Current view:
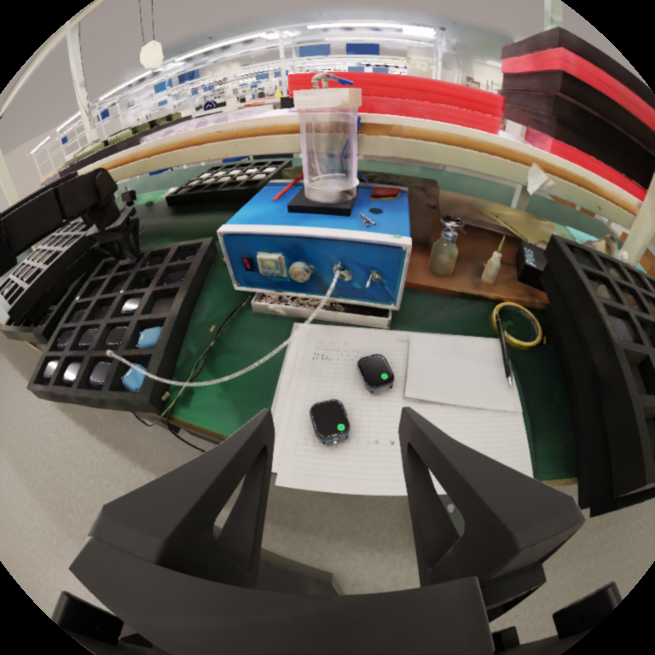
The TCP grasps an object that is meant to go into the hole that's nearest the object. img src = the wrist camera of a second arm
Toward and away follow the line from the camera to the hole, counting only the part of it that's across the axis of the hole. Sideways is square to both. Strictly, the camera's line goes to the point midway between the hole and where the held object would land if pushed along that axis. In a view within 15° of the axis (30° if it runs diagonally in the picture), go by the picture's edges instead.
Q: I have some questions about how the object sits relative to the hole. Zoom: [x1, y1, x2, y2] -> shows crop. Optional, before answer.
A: [90, 210, 190, 310]
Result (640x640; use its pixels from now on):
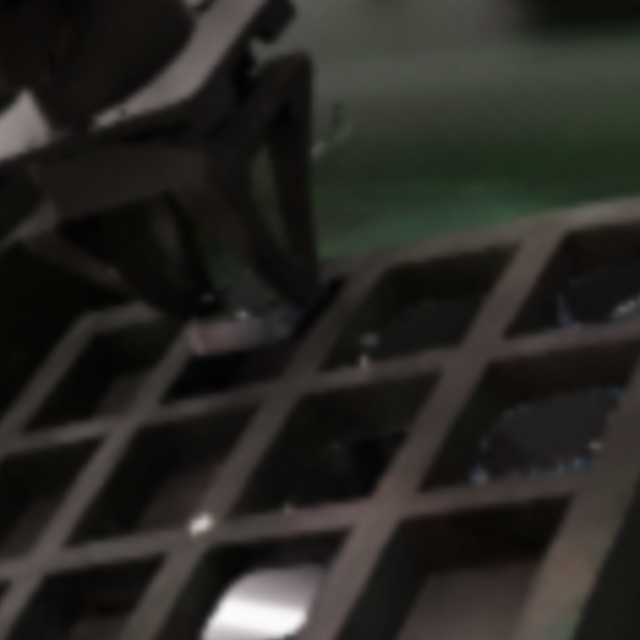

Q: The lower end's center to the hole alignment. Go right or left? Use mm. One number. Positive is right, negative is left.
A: -5.6

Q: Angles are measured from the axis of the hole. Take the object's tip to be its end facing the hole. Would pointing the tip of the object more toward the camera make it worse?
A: Yes

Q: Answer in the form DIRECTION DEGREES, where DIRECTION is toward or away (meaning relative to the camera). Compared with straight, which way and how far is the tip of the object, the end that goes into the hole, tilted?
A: toward 3.8
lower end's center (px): (265, 327)
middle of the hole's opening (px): (253, 339)
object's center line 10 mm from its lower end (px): (254, 302)
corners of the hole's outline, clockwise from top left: (228, 302), (353, 273), (281, 380), (153, 407)
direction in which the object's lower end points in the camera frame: [0.04, 0.72, 0.70]
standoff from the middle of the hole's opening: 3.1 mm
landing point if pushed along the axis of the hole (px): (269, 334)
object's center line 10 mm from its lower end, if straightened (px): (253, 303)
